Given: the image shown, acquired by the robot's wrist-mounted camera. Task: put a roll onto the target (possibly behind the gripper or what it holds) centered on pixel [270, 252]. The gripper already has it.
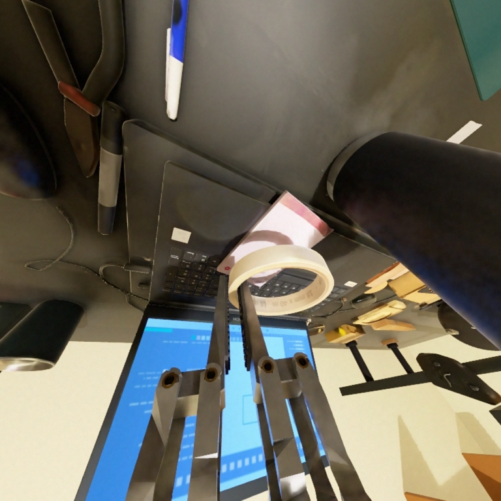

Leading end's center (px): (276, 278)
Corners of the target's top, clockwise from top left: (288, 190), (334, 230), (260, 287), (215, 270)
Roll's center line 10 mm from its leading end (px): (277, 286)
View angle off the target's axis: 47°
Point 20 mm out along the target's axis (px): (273, 263)
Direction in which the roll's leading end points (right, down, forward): [-0.02, -0.69, 0.72]
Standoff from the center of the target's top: 49.5 mm
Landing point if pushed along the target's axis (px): (267, 246)

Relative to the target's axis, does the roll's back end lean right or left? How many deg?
Left, 5°

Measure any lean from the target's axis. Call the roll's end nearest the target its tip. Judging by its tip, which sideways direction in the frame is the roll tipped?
Right

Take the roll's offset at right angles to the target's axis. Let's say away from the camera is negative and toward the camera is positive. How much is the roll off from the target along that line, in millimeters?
+12.5 mm
